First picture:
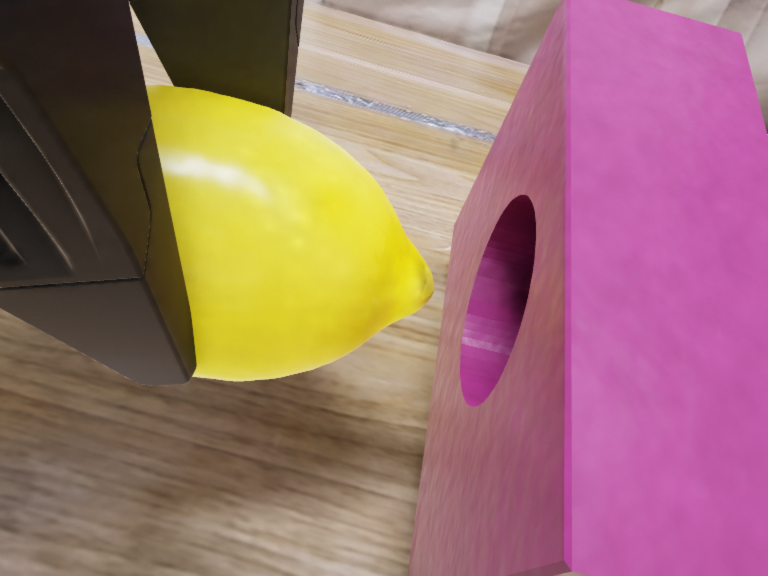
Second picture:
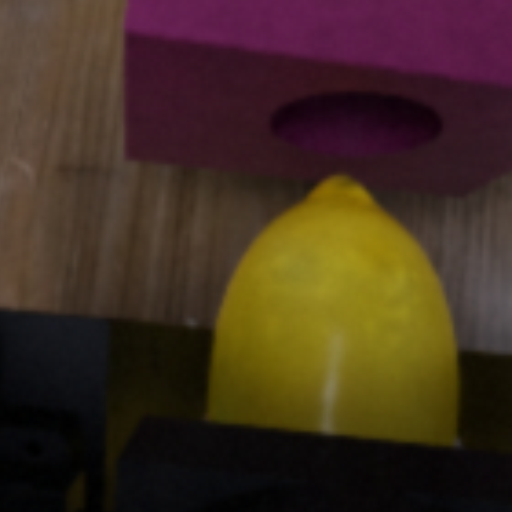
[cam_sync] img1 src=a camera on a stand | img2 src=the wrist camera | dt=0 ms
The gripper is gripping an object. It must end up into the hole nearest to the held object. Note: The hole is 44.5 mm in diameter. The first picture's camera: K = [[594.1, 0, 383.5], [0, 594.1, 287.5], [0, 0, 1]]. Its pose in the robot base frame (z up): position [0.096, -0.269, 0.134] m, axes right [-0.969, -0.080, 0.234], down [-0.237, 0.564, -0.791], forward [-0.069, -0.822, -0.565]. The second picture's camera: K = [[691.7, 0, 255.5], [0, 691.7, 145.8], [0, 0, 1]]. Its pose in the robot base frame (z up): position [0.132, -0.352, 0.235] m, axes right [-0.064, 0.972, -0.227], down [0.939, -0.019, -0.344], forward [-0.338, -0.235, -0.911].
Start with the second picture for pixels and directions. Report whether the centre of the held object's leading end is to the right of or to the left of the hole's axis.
Left
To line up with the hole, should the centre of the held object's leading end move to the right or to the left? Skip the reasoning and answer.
Right
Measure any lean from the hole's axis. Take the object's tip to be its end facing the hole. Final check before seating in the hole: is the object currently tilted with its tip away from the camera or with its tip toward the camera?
It is tilted with its tip 2° toward the camera.
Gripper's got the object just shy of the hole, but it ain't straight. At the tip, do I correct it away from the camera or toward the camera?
Away
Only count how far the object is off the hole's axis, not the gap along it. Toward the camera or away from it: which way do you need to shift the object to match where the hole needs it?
Toward
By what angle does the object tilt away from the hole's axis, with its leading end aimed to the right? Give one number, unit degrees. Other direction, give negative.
1
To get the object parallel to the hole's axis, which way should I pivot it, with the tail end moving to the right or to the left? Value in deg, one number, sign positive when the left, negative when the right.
-1
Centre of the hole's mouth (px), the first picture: [493, 300]
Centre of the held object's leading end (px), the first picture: [433, 291]
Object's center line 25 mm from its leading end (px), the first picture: [319, 263]
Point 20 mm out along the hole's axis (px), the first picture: [399, 276]
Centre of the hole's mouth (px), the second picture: [354, 127]
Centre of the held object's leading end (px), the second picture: [341, 174]
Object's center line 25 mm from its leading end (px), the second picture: [336, 271]
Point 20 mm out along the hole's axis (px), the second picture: [353, 202]
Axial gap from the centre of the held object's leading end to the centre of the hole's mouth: 12 mm
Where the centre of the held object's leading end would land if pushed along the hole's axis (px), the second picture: [342, 132]
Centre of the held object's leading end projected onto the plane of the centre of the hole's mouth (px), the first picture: [486, 303]
